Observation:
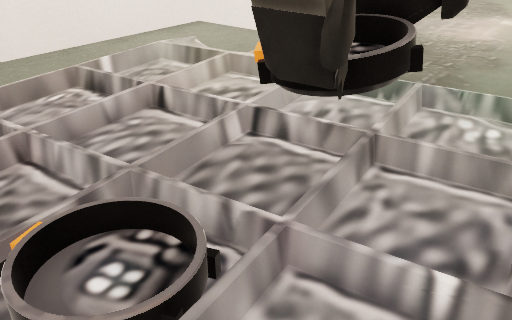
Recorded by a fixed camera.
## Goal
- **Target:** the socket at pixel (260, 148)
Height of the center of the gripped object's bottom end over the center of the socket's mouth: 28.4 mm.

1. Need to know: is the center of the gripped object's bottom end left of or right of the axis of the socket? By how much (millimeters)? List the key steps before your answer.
Leading end at (338, 70), socket at (260, 148)
Gap along the axis ≈ 28.4 mm
Pushed straight in, it lands at (332, 149)
Its miss has a component of 72.1 px right
Scale that way ≈ 2.83 px/mm
Offset = 72.1 / 2.83 = 25.5 mm
Answer: Right, 25.5 mm

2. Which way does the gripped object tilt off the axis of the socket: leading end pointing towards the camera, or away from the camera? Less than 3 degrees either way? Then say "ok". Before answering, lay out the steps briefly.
If it were straight, the gripped object would be seen about 74° from end-on
It's seen about 70° from end-on
Its upper end leans 74 - 70 = 4° towards the camera, so its leading end points away from the camera
Answer: Away

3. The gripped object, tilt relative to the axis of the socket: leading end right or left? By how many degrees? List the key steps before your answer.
Leading end at (338, 70)
10 mm back along its center line: (336, 40)
If it were straight, that would be at (340, 39)
The difference has a component of 4.1 px left
At about 3.23 px/mm, that's 4.1 / 3.23 = 1.3 mm
Its upper end leans asin(1.3 / 10) = 7° that way, so its leading end points right
Answer: Right, 7 degrees
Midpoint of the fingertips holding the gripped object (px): (346, 53)
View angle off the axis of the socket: 64 degrees
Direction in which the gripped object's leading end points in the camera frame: [0.14, 0.85, 0.50]
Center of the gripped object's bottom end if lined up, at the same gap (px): (259, 70)
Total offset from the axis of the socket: 25.5 mm
